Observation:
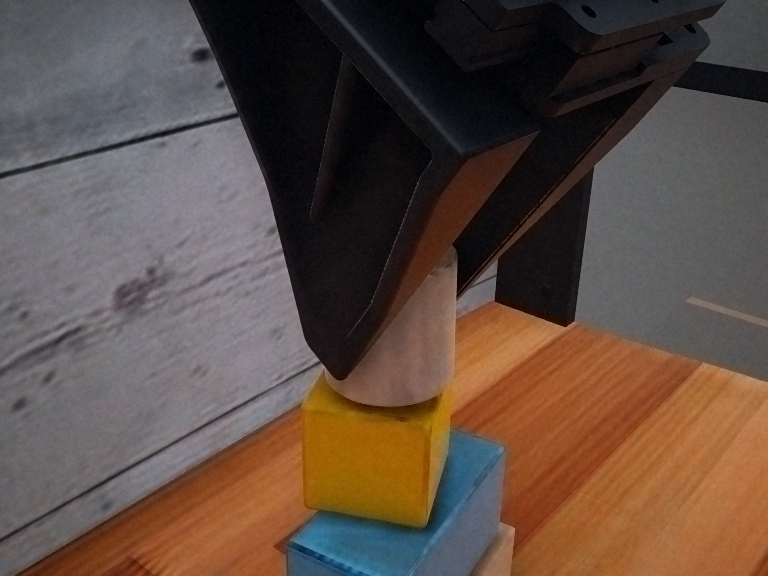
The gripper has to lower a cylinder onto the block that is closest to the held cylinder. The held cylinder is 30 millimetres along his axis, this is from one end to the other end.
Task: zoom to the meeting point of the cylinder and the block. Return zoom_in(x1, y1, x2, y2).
zoom_in(250, 236, 590, 576)
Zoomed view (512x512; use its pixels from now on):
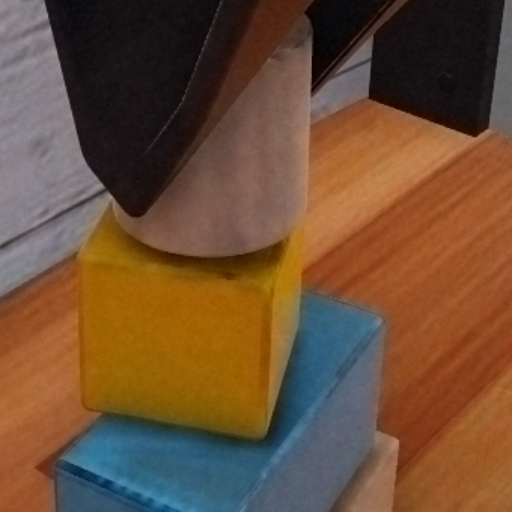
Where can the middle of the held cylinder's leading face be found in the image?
[209, 207]
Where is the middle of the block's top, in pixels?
[196, 214]
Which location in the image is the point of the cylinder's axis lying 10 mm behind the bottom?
[209, 148]
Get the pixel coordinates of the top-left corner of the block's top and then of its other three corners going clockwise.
[132, 155], [308, 179], [272, 284], [73, 254]
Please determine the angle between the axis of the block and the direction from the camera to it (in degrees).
58°
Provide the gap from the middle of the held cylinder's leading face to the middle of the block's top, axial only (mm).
2.1 mm
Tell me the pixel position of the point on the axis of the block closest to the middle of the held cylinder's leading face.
[197, 202]
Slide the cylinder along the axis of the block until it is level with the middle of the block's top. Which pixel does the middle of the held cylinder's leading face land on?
[209, 219]
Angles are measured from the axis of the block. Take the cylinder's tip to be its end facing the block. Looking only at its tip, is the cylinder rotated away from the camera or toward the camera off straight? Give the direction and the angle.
Toward the camera, 2°
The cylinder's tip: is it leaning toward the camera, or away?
toward
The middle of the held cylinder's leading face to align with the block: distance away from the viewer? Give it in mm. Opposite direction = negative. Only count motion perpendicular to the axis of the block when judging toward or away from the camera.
1.3
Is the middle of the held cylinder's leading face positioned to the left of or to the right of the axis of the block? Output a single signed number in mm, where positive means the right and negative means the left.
2.0
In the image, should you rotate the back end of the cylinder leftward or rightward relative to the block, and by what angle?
Rightward, 2°
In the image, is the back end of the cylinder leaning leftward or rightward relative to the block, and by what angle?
Leftward, 2°
